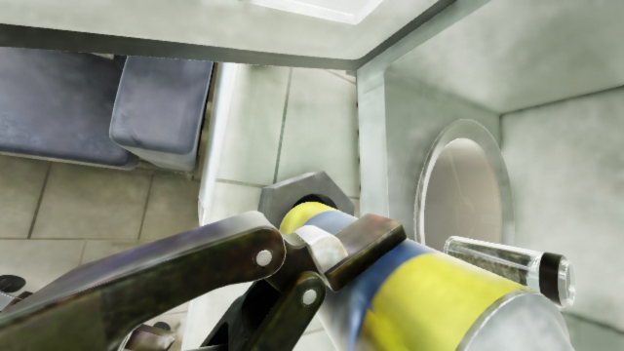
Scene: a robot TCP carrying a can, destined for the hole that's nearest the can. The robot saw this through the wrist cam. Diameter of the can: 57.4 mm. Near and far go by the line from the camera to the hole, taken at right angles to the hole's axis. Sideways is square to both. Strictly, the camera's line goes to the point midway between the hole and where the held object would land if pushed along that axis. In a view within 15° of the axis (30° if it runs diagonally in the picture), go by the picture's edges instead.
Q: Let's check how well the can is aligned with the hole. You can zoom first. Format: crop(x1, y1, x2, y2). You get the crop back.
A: crop(230, 31, 550, 351)
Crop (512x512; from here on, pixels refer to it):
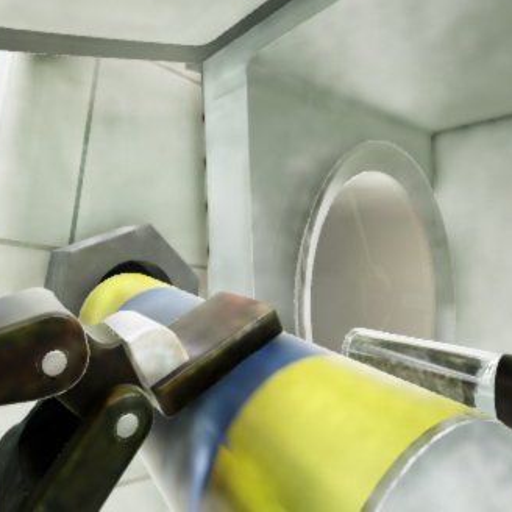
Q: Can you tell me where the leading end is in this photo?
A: [127, 323]
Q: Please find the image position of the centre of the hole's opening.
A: [136, 312]
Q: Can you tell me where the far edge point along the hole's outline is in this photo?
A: [174, 326]
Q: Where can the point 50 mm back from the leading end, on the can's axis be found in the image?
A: [168, 359]
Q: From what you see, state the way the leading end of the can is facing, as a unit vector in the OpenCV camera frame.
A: [-0.36, -0.03, 0.93]
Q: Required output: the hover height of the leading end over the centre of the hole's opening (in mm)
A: 6.0 mm
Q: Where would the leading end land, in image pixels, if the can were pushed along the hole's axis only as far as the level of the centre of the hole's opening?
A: [121, 321]
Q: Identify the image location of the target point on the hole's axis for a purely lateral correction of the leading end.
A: [141, 314]
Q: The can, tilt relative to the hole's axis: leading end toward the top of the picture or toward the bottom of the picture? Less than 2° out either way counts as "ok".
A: up
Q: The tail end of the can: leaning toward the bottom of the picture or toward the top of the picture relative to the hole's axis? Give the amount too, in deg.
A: down, 8.2°
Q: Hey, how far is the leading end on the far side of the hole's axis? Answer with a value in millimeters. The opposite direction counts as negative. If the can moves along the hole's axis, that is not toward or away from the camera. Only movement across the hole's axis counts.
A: -7.6
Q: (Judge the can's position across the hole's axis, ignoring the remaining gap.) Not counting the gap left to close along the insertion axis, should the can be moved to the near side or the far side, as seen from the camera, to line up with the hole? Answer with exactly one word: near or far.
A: far
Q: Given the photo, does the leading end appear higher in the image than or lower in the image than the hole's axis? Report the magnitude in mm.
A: lower, 7.6 mm
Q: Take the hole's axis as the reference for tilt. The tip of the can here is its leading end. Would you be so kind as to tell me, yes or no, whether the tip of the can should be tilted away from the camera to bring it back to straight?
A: No
